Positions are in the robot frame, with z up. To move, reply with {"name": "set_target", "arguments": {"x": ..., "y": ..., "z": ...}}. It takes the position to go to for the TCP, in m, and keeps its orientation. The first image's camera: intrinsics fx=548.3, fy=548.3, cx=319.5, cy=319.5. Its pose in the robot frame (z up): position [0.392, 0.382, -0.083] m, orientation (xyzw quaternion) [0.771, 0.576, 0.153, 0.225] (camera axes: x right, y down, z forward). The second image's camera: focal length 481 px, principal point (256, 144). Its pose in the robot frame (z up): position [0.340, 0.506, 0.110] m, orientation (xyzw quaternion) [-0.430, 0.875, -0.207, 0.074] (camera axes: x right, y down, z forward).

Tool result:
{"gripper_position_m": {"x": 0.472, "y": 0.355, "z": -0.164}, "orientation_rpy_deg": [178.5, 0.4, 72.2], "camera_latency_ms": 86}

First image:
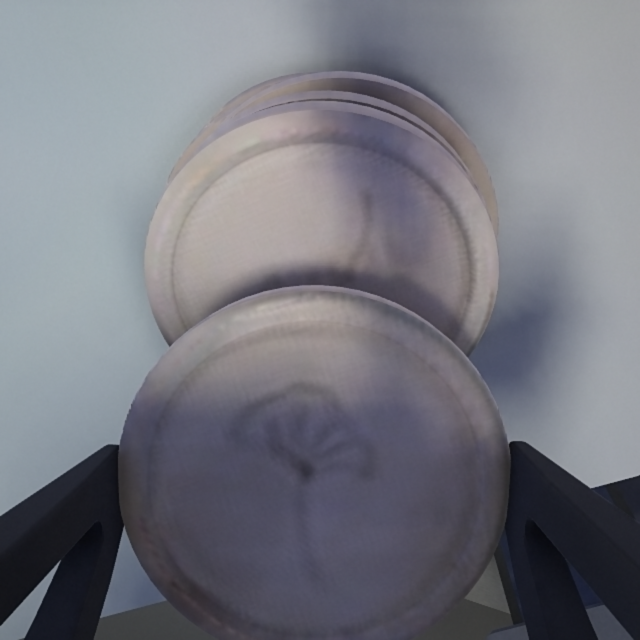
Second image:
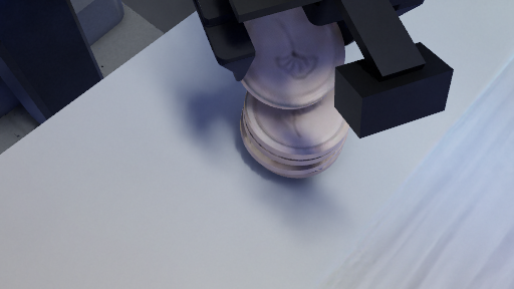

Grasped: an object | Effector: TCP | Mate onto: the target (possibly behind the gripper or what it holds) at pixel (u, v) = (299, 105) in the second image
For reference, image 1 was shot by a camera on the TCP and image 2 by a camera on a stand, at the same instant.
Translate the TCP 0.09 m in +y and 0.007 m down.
{"name": "set_target", "arguments": {"x": 0.472, "y": 0.445, "z": -0.171}}
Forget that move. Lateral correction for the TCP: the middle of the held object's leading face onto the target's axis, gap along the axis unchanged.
{"name": "set_target", "arguments": {"x": 0.444, "y": 0.364, "z": -0.164}}
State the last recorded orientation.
[178.5, 0.4, 72.2]
